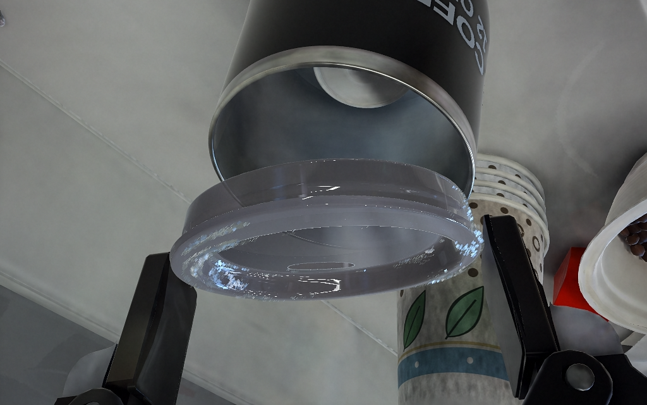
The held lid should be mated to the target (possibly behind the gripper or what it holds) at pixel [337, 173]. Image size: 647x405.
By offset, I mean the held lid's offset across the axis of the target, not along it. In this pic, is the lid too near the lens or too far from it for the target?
Too near

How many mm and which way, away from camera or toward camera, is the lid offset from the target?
4 mm toward the camera.

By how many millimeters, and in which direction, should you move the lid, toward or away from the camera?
4 mm away from the camera

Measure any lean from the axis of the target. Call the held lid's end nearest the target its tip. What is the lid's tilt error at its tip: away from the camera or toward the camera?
The tip is off by 16.4° toward the camera.

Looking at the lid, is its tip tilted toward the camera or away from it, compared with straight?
toward

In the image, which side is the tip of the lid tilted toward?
Left
